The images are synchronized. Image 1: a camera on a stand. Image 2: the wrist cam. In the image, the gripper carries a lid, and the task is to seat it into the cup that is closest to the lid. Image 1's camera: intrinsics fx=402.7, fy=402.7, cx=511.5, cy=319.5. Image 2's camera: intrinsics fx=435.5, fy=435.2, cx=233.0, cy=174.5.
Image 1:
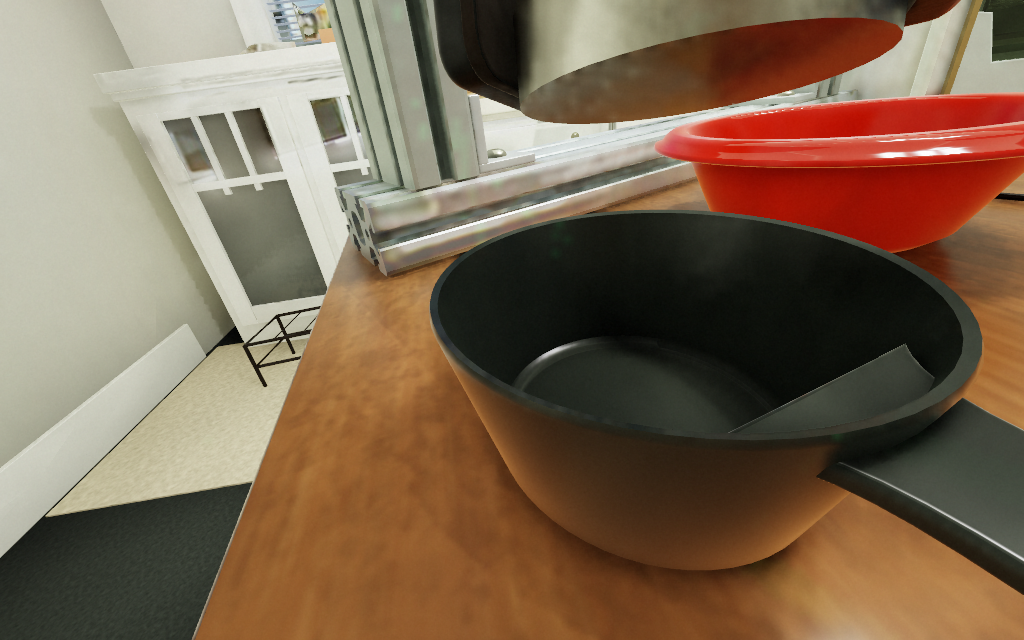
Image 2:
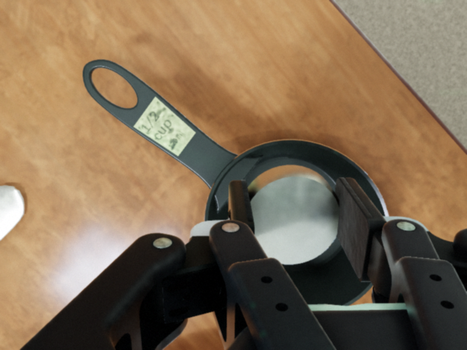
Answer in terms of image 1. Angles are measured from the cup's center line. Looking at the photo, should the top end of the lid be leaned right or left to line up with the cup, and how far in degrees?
Right, 2°
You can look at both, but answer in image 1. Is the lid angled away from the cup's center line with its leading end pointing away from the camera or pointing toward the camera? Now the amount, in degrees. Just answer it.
Toward, 12°
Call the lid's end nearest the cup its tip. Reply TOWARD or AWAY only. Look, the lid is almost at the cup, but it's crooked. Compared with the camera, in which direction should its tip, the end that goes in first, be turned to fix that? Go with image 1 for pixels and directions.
AWAY
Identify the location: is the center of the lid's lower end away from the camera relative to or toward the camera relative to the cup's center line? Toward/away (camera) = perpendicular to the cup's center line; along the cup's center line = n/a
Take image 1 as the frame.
Toward
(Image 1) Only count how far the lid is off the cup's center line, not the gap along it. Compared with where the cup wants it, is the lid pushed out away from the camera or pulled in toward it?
Pulled in
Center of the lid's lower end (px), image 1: (680, 90)
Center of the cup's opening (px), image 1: (642, 270)
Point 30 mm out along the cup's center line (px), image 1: (648, 92)
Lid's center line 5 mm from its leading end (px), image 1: (681, 41)
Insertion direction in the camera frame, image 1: [0.12, 0.87, 0.48]
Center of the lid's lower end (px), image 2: (288, 210)
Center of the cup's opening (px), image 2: (297, 230)
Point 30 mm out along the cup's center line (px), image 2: (305, 250)
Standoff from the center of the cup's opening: 30.2 mm
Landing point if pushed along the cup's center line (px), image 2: (282, 196)
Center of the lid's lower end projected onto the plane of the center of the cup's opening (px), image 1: (665, 314)
